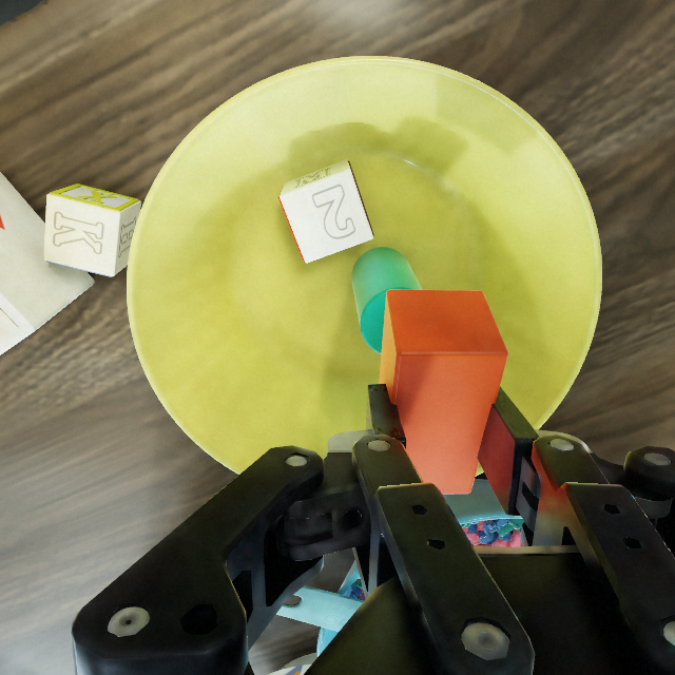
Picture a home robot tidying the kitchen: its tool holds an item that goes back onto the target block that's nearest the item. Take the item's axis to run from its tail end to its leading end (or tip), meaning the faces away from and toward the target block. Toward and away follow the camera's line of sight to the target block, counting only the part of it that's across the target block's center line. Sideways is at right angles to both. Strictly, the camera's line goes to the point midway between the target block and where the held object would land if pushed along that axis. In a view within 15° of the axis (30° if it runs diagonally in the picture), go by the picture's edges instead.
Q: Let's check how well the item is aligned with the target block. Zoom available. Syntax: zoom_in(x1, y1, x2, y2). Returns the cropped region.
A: zoom_in(270, 250, 570, 550)
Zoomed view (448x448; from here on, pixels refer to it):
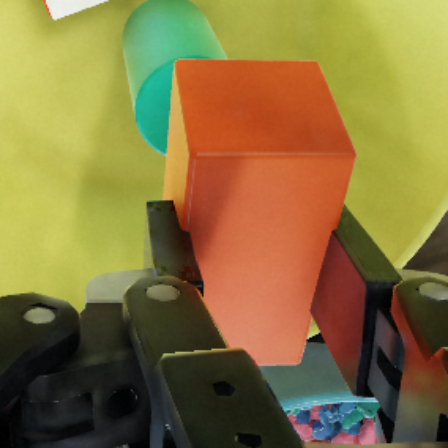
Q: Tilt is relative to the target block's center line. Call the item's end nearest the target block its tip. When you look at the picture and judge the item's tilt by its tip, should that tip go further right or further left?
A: The tip should go further left.
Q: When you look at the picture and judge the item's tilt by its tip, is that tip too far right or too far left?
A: The tip is too far right.
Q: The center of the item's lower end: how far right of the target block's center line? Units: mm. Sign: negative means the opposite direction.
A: 3.7
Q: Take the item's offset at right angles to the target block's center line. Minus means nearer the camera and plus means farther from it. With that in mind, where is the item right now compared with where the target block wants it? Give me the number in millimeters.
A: +3.3 mm
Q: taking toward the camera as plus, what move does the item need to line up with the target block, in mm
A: +3.3 mm
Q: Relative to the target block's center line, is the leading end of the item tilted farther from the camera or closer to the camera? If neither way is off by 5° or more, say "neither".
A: closer
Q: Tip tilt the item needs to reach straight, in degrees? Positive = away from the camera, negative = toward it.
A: +14°
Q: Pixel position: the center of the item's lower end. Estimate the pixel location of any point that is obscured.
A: (229, 171)
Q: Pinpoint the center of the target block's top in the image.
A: (190, 110)
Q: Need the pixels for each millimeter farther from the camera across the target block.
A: 3.6
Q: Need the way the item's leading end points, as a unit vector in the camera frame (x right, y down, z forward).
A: [-0.02, -0.62, 0.78]
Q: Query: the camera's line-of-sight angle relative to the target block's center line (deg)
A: 23
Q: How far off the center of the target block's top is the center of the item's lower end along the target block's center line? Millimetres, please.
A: 31.3 mm
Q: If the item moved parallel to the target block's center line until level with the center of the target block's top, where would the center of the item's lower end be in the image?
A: (208, 116)
